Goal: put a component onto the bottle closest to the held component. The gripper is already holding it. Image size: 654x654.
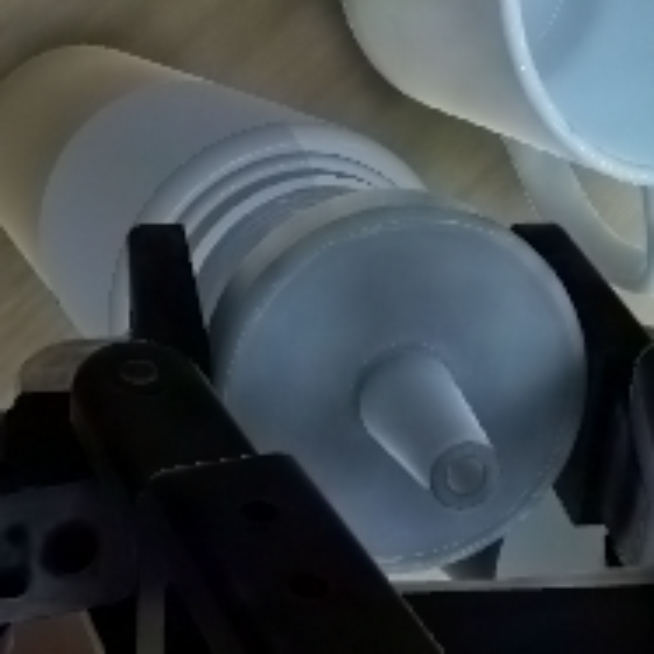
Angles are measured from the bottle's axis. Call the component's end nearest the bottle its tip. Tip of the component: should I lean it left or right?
Left.
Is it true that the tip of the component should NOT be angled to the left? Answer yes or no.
no
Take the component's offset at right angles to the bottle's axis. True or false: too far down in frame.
False
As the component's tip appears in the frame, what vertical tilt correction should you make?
Tip tilted up
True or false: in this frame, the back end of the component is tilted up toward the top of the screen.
True
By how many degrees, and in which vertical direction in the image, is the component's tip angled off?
2° down
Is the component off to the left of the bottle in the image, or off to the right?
It's off to the left.
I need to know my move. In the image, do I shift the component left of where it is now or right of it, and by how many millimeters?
Right of it, 1.9 mm
